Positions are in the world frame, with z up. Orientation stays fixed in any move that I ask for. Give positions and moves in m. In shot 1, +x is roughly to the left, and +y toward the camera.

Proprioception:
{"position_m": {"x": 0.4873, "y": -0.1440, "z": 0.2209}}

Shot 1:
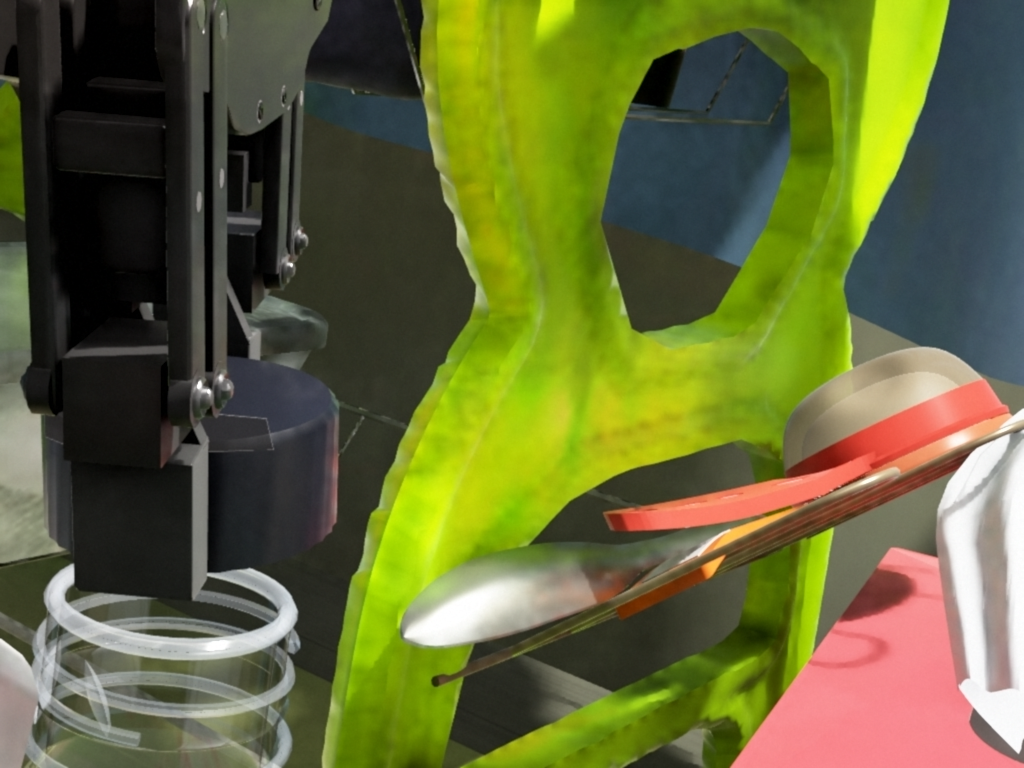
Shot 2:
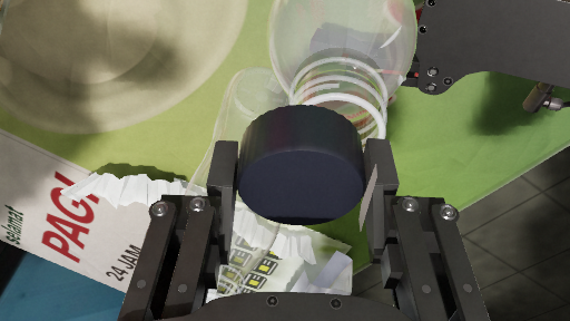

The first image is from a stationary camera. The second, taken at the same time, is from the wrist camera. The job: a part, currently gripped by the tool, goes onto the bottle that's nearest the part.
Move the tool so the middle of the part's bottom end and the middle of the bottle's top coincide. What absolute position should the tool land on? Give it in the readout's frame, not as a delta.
{"x": 0.4884, "y": -0.1327, "z": 0.2134}
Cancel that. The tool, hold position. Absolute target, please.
{"x": 0.4873, "y": -0.1440, "z": 0.2209}
